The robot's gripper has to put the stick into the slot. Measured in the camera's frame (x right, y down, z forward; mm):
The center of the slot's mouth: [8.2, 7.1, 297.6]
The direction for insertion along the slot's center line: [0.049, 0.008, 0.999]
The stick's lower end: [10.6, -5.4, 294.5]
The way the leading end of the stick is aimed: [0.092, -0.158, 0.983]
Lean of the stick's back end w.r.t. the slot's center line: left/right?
left

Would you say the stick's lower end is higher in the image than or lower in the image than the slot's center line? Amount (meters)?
0.013 m higher

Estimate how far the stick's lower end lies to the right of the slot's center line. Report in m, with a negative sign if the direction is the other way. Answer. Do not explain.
+0.003

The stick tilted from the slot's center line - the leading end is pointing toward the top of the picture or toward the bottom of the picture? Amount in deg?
9.5° up
